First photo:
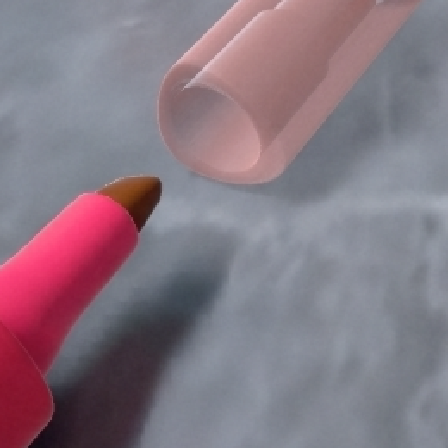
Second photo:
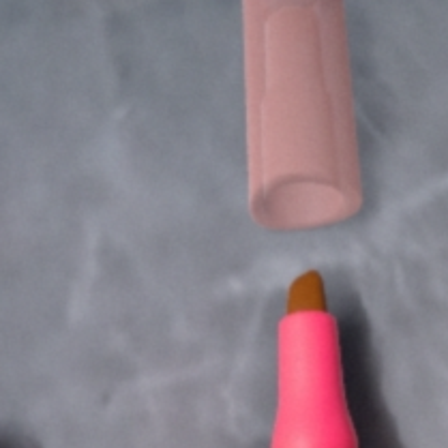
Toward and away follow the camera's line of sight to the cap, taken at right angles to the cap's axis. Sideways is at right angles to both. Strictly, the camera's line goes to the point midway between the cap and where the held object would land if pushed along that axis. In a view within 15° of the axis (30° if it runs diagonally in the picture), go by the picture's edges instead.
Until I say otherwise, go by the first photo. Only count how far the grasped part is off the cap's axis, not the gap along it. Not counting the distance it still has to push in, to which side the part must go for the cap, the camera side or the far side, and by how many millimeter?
To the far side, 1.7 mm.
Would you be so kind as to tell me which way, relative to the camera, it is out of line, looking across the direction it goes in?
Toward the camera
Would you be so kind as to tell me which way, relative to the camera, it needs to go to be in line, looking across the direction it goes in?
Away from the camera
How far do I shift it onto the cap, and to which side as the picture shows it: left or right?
1.3 mm to the right
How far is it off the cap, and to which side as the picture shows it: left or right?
1.3 mm to the left
